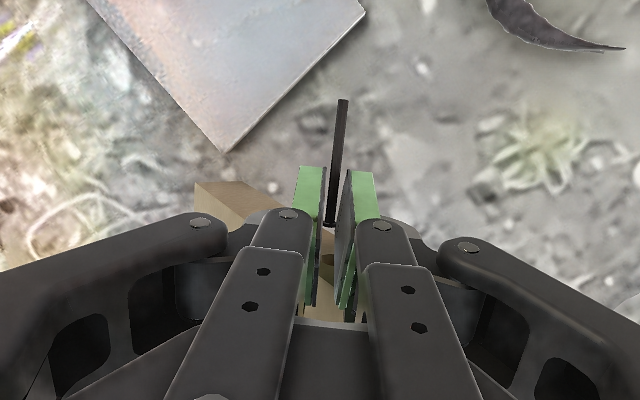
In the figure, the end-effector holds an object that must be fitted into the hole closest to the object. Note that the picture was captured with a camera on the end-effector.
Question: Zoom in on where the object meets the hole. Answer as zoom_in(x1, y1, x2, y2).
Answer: zoom_in(240, 120, 400, 280)
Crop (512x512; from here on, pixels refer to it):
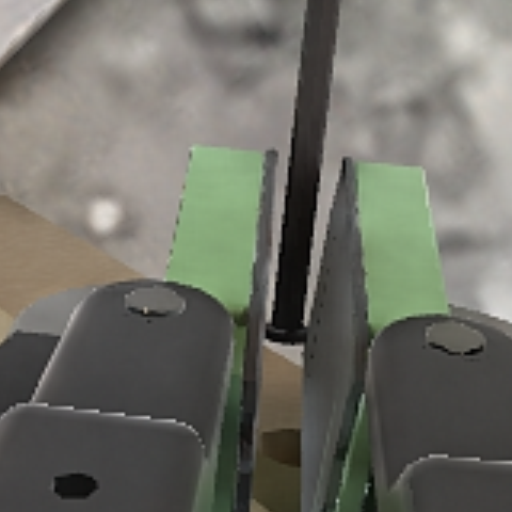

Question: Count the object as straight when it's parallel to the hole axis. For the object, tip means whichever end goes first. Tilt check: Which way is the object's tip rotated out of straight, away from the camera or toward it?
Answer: The tip is rotated 2° toward the camera.

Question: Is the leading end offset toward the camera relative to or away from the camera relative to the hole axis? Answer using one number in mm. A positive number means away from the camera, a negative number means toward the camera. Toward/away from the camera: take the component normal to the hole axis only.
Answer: -0.3

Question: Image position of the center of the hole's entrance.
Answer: (302,448)

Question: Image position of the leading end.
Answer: (285,338)

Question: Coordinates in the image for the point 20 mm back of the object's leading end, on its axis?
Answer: (306,152)

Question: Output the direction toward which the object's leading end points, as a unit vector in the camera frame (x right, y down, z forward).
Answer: [-0.10, 0.97, 0.21]

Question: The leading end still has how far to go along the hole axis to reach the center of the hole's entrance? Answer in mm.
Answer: 12.3 mm

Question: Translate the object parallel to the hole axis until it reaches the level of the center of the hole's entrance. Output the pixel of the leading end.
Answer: (273,445)

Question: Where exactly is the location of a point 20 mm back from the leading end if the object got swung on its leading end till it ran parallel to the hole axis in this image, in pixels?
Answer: (306,153)
